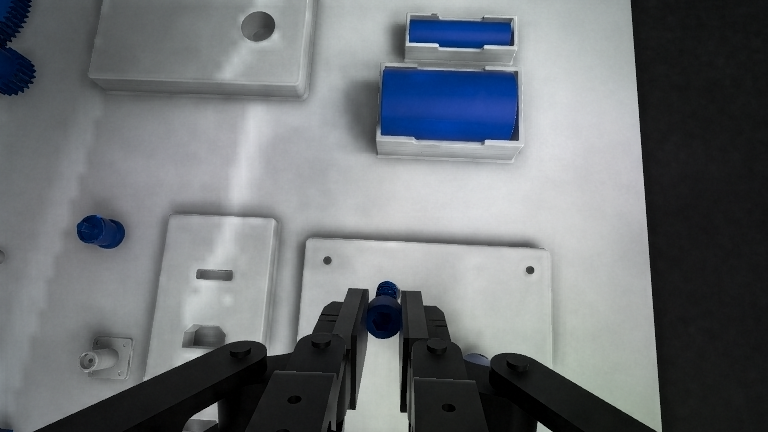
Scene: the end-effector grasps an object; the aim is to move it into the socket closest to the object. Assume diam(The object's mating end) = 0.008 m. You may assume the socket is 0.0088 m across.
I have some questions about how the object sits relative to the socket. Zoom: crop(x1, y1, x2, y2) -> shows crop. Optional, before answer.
crop(340, 240, 440, 340)
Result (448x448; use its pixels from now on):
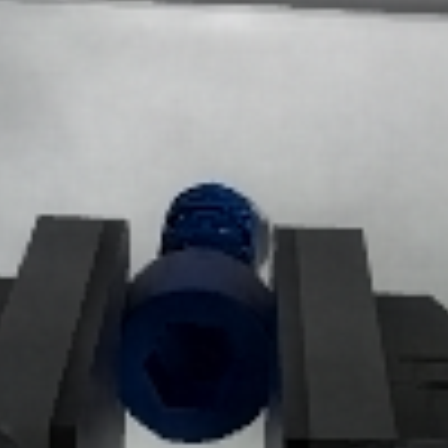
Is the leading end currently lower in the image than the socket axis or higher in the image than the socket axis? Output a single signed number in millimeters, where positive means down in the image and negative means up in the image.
0
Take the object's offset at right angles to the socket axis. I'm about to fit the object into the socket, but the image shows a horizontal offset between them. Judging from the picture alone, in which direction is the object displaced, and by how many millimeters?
Left, 1 mm.
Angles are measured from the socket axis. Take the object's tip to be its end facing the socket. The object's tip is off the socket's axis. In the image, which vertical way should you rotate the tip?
Down
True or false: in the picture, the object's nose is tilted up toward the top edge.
True
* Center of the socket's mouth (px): (224, 238)
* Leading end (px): (210, 225)
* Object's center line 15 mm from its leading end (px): (201, 295)
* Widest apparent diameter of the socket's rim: 92 px
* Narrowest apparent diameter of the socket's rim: 90 px
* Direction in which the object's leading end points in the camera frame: [0.05, -0.21, 0.98]
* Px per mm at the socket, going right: 10.1
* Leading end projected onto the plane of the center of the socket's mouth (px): (214, 237)
